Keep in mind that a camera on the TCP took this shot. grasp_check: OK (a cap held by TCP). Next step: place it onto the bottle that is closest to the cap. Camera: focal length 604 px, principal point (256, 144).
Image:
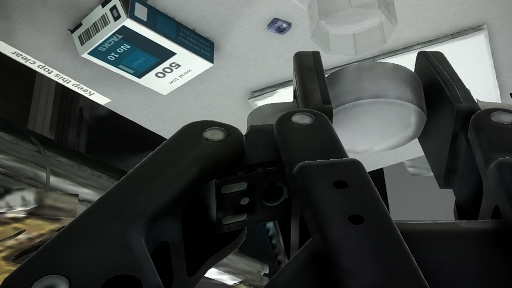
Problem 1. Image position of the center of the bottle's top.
(353, 31)

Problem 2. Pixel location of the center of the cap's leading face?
(367, 92)

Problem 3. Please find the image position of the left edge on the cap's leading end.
(313, 98)

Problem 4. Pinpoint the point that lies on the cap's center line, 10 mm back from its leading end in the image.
(370, 123)

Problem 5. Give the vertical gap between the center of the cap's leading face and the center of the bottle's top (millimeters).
16.6

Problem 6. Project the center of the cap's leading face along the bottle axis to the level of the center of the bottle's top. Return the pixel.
(360, 43)

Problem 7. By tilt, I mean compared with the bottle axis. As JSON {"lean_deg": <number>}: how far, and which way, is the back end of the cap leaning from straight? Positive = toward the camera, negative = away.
{"lean_deg": 2}

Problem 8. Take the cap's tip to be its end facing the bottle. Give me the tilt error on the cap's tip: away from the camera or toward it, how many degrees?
Away from the camera, 2°

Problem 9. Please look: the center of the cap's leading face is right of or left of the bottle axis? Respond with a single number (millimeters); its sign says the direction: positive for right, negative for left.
1.5

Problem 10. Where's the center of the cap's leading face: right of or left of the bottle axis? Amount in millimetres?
1.5 mm right

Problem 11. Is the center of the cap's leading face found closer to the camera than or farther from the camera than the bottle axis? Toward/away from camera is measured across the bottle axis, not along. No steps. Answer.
Farther

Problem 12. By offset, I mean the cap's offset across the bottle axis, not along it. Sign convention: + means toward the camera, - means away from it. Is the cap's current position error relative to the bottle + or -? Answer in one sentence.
The error is -.

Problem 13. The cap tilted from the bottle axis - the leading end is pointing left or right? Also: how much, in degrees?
1 deg right

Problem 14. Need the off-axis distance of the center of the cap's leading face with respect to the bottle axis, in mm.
6.1
